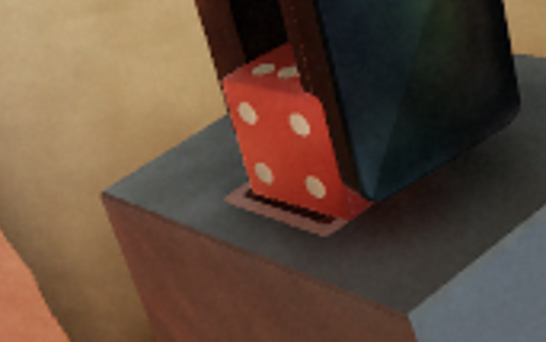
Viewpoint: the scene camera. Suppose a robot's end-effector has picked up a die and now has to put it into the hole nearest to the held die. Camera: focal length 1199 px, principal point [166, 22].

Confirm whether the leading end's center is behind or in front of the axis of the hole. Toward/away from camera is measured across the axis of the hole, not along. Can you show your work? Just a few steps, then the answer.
Leading end at [341, 175], hole at [331, 175]
Gap along the axis ≈ 0.9 mm
Pushed straight in, it lands at [343, 182]
Its miss has a component of 10.3 px toward the viewer
Scale that way ≈ 4.21 px/mm
Offset = 10.3 / 4.21 = 2.4 mm
Answer: In front
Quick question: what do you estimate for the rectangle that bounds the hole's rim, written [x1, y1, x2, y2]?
[240, 132, 426, 225]
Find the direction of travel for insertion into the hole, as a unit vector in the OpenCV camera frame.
[0.32, 0.90, 0.30]
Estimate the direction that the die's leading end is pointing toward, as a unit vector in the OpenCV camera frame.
[0.26, 0.90, 0.35]
